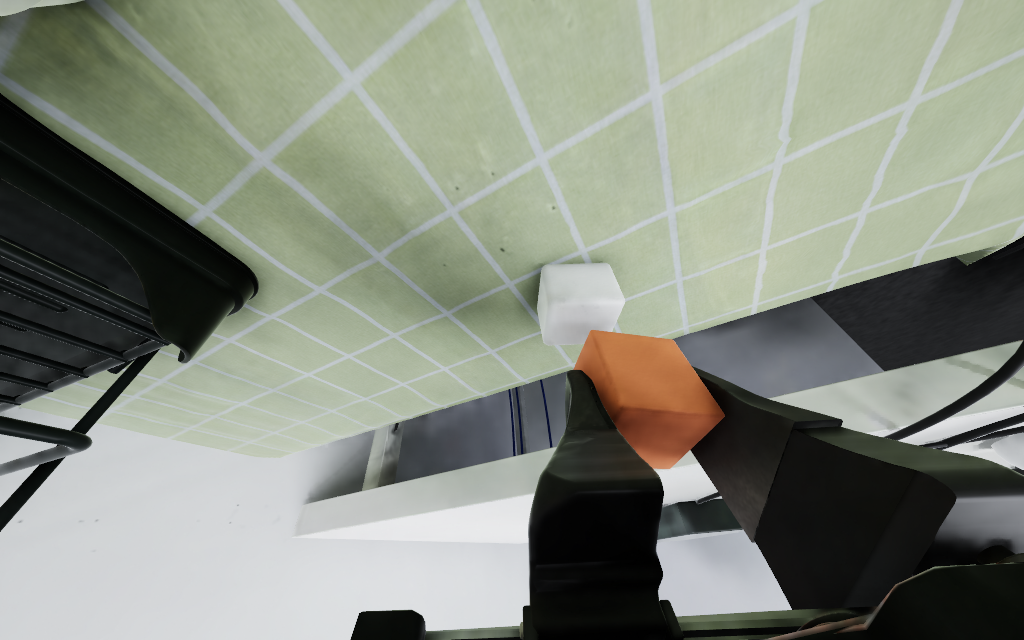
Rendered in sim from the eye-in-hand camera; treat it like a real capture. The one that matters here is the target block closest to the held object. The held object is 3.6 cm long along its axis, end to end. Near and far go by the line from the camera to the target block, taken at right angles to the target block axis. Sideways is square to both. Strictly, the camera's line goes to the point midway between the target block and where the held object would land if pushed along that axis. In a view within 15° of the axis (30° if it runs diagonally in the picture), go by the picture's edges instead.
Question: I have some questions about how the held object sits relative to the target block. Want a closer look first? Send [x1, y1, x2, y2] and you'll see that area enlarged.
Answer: [520, 260, 740, 480]
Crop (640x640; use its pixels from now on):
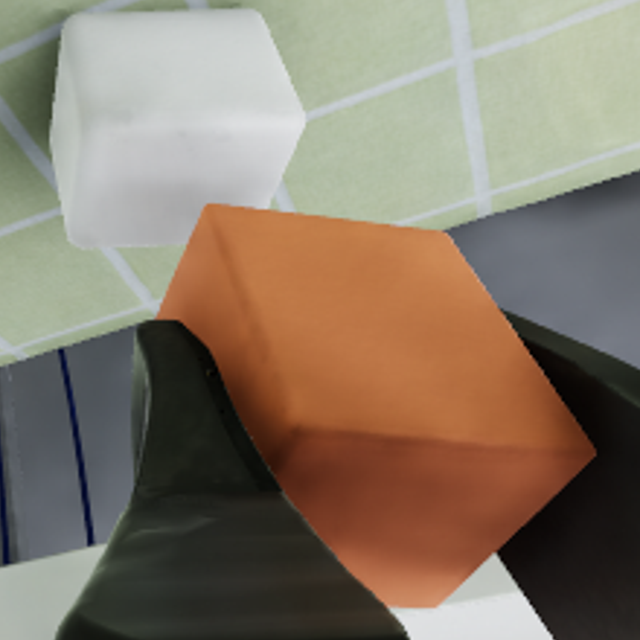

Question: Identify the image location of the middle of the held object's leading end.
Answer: [277, 303]

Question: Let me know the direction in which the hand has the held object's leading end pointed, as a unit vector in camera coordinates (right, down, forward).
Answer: [-0.03, -0.62, 0.79]

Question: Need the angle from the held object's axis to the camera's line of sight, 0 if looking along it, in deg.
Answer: 50°

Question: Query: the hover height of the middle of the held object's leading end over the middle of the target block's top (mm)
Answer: 20.1 mm

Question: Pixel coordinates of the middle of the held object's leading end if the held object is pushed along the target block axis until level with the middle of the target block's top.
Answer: [241, 196]

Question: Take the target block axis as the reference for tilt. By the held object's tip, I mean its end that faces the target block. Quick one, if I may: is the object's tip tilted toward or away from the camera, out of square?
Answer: Away

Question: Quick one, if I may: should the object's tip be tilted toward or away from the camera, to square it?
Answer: Toward

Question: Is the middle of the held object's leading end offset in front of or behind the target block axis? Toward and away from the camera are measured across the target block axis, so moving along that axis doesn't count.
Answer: Behind

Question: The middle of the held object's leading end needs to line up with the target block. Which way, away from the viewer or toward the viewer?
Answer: Toward

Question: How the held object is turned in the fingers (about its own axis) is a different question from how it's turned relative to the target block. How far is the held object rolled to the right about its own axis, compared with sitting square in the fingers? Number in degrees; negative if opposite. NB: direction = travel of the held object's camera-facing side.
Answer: +12

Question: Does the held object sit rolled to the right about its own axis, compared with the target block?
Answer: Yes

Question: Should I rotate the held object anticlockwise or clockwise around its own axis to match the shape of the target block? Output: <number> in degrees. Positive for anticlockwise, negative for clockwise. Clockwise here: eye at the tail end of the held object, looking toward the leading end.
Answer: +10
